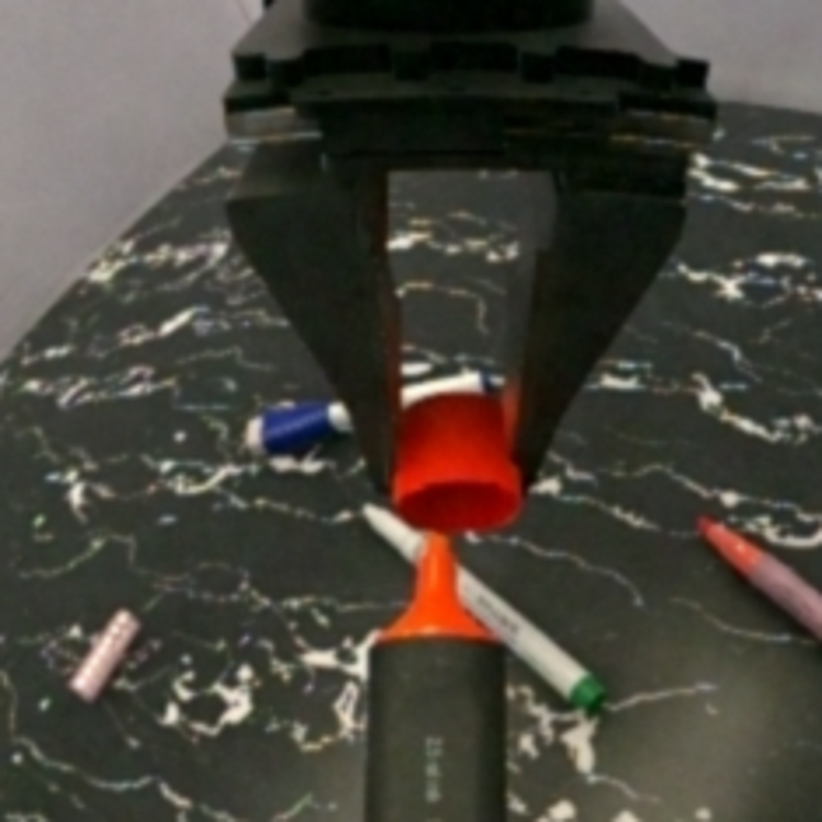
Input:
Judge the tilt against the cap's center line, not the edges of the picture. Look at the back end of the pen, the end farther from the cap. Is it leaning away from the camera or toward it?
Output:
Away
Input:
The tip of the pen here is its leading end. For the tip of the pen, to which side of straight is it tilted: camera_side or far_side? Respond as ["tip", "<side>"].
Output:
["tip", "camera_side"]
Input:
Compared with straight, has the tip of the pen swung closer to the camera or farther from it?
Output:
closer
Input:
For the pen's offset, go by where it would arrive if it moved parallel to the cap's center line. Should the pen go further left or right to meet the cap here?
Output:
right
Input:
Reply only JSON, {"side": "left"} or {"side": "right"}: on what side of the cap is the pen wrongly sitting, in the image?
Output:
{"side": "left"}
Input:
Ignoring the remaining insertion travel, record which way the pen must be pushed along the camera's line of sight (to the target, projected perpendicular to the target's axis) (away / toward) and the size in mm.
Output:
Toward, 2 mm
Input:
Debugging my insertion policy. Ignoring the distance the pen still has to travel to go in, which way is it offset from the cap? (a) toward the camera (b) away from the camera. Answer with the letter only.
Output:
b
